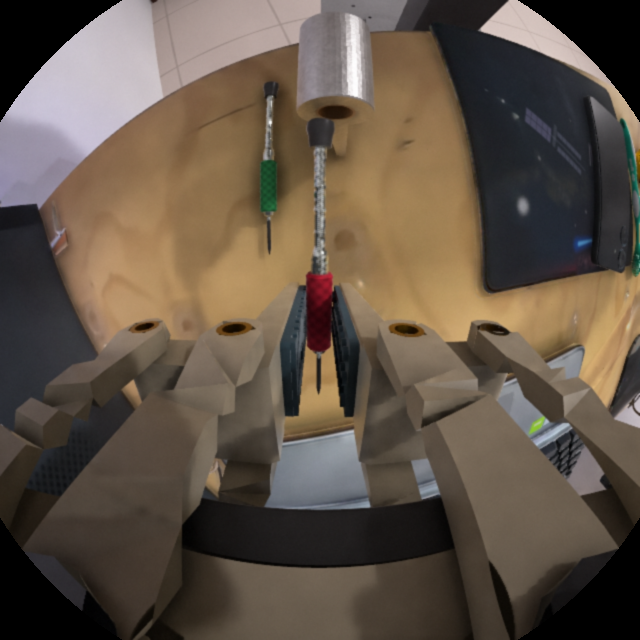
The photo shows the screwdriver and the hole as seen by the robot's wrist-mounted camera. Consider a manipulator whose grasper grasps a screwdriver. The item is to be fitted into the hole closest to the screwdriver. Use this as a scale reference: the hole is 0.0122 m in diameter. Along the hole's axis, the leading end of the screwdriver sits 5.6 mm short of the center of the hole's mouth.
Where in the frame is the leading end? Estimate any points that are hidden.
(320, 121)
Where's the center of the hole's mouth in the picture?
(335, 112)
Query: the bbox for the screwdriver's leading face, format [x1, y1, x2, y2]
[306, 116, 334, 125]
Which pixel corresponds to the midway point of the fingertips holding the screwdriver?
(319, 309)
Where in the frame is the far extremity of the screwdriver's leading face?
(321, 125)
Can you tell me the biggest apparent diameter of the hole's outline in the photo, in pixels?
35 px
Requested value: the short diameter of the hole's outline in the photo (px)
13 px
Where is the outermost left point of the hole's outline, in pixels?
(317, 112)
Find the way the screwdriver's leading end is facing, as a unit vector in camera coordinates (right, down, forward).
[0.01, -0.91, -0.41]
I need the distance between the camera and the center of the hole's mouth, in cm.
10.1 cm
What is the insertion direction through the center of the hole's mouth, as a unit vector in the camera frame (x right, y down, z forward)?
[0.01, -0.94, -0.35]
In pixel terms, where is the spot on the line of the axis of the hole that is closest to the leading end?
(335, 125)
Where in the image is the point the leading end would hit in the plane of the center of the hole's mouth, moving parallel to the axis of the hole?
(320, 107)
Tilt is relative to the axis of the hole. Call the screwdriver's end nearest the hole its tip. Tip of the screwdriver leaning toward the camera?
Yes
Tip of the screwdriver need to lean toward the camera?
No
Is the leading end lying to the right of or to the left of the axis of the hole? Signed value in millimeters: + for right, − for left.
-5.1
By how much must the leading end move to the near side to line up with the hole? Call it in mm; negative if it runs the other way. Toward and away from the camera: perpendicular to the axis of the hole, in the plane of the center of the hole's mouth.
-4.3
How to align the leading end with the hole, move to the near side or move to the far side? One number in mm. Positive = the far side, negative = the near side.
4.3
